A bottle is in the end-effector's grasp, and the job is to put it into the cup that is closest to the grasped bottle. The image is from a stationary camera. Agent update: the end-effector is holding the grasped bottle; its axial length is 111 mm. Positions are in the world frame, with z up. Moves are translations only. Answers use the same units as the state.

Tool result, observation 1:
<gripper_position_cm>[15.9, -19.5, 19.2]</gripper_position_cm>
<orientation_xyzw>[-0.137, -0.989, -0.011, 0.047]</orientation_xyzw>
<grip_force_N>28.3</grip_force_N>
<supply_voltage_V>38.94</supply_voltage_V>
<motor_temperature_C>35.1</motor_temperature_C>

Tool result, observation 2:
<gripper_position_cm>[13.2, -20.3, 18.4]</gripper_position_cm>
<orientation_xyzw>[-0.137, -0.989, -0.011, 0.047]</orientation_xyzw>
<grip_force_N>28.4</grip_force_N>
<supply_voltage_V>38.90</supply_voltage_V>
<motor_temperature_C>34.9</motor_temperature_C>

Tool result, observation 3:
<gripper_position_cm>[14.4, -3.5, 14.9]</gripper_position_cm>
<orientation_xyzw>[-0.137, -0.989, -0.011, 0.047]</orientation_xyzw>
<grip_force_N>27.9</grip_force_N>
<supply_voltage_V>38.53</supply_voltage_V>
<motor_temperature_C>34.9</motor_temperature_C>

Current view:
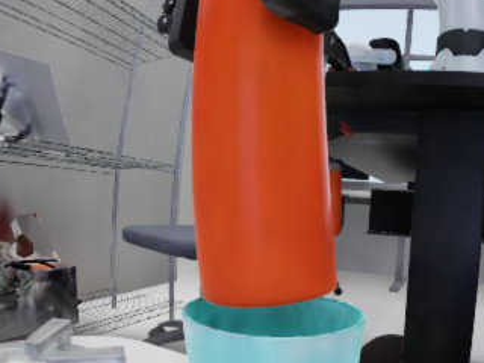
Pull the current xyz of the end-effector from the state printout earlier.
[14.4, -3.5, 14.9]
